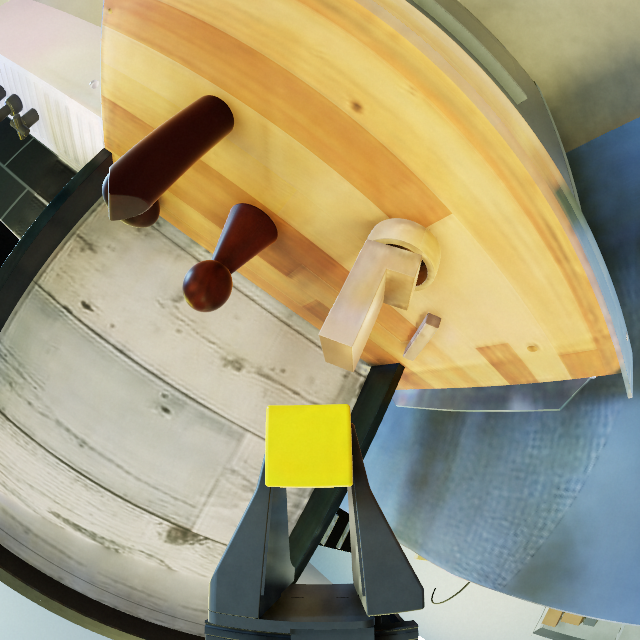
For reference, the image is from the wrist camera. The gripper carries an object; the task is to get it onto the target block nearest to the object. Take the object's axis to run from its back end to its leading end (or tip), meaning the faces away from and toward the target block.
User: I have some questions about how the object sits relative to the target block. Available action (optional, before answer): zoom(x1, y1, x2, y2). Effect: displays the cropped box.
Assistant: zoom(210, 300, 430, 520)
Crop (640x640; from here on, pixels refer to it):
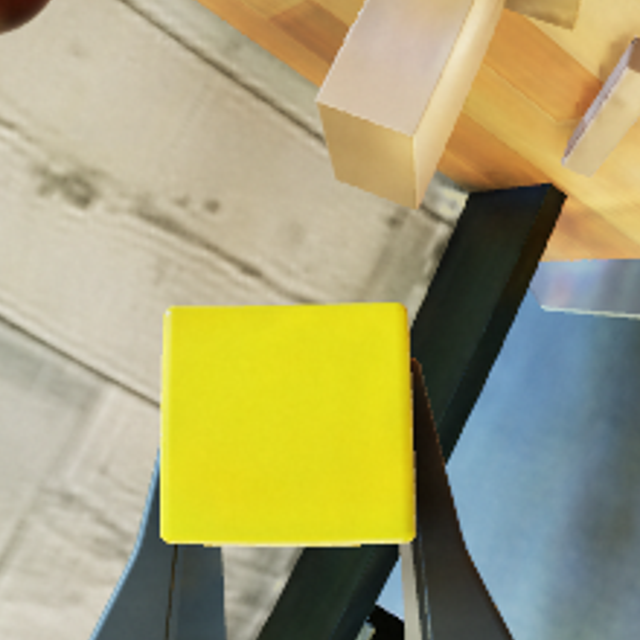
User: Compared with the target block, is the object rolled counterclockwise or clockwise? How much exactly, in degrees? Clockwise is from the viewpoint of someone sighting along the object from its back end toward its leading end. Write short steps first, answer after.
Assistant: Across its leading end, its midline runs from (202, 340) to (398, 336)
Matched to the target block, that would run from (204, 341) to (398, 335)
So it's rolled about 5° clockwise
Answer: 5° clockwise
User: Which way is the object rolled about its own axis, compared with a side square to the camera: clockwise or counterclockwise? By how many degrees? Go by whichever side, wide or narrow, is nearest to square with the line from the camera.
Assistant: 4° counterclockwise
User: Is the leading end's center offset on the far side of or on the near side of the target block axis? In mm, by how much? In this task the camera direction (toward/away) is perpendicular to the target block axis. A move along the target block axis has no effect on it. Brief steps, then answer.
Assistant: Leading end at (299, 339), target block at (371, 162)
Gap along the axis ≈ 28.4 mm
Pushed straight on, it lands at (377, 175)
Its miss has a component of 9.1 px to the far side
Scale that way ≈ 2.14 px/mm
Offset = 9.1 / 2.14 = 4.3 mm
Answer: 4.3 mm to the far side
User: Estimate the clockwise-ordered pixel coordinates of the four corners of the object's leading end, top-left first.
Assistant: (161, 304), (408, 299), (391, 359), (230, 363)
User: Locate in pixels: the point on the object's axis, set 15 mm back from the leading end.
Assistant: (301, 439)
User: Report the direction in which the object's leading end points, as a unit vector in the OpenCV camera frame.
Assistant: [-0.02, -0.90, 0.43]
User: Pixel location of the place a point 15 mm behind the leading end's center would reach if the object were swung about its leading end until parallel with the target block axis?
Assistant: (255, 429)
